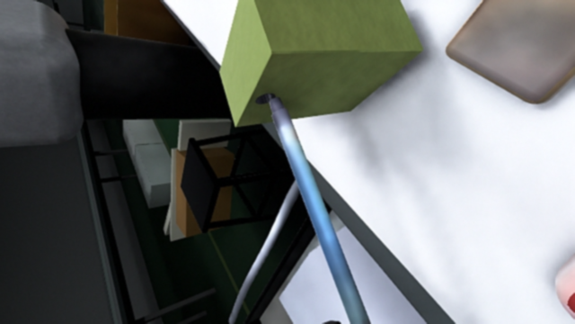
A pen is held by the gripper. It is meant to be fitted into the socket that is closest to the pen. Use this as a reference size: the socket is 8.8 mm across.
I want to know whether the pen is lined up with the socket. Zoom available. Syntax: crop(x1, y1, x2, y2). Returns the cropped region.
crop(230, 40, 330, 140)
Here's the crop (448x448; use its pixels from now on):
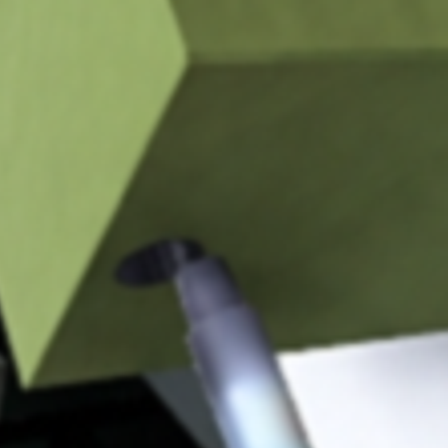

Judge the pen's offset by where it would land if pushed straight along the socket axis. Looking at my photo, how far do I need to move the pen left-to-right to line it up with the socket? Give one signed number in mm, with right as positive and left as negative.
-3.9 mm

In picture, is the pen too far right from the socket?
Yes

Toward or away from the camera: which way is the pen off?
Toward the camera

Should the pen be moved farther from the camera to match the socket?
Yes
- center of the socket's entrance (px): [159, 263]
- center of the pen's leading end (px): [200, 269]
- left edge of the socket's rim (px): [120, 276]
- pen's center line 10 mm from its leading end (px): [233, 355]
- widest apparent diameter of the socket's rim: 81 px
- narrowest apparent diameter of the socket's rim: 36 px
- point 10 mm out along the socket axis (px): [186, 346]
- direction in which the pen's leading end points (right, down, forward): [-0.35, -0.92, 0.16]
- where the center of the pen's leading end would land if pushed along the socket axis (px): [191, 243]
